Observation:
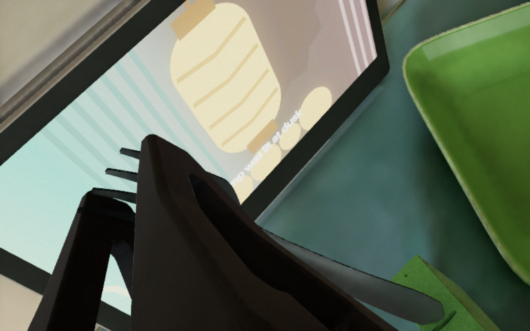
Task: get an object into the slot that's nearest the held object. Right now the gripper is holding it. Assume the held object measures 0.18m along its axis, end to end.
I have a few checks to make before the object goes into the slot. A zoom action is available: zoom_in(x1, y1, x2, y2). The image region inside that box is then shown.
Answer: zoom_in(340, 171, 500, 331)
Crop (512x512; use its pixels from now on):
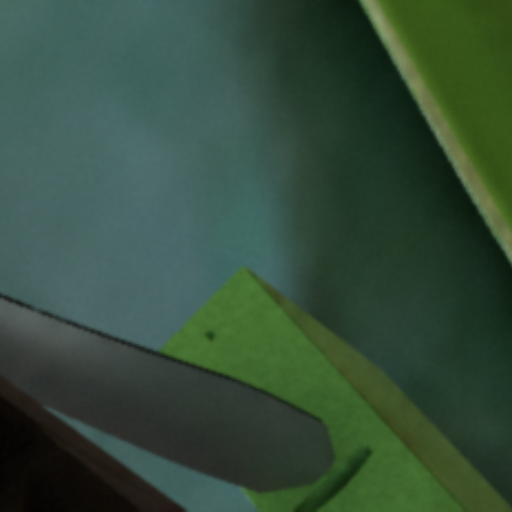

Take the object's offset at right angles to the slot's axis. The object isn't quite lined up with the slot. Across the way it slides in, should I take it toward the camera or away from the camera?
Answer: away

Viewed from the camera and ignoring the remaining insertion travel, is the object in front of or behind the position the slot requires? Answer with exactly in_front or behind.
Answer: in_front

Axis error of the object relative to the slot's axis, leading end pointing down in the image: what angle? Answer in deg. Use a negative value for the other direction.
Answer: -5

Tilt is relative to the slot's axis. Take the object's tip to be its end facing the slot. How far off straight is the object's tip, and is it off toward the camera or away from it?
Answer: 8°, away from the camera
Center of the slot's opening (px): (333, 484)
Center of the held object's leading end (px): (321, 471)
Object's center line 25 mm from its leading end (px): (234, 432)
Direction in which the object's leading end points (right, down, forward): [0.70, 0.40, 0.59]
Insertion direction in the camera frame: [0.71, 0.52, 0.47]
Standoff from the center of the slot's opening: 13.5 mm
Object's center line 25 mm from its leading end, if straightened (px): (225, 406)
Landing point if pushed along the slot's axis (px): (368, 503)
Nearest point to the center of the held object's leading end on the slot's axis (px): (286, 452)
